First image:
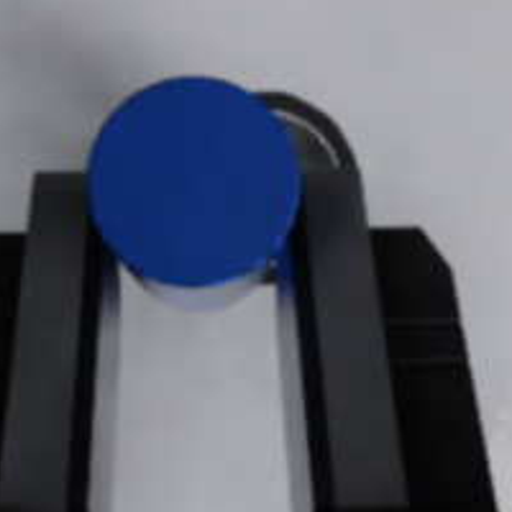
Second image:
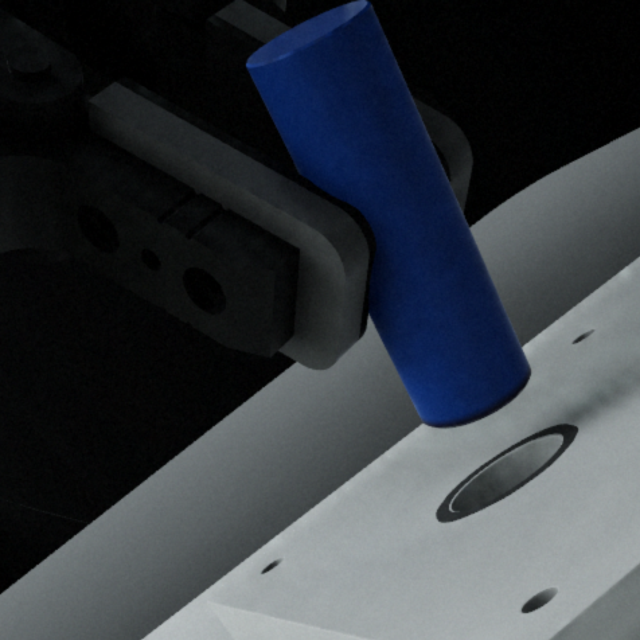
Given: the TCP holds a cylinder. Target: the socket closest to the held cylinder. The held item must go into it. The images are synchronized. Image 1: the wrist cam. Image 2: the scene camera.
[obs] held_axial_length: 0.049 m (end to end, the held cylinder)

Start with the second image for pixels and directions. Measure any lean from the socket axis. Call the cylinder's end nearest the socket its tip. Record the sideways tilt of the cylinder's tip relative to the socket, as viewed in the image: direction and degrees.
Left, 7°

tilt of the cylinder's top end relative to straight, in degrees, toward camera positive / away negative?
+12°

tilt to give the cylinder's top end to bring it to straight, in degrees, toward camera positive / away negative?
-12°

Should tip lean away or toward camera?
toward

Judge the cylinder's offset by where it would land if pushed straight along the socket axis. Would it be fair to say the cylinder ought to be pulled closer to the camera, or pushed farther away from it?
pulled

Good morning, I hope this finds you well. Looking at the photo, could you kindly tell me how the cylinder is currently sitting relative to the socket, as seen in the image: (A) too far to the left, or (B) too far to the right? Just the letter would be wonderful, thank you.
B

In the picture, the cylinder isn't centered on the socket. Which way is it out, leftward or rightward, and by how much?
Rightward, 2.2 mm
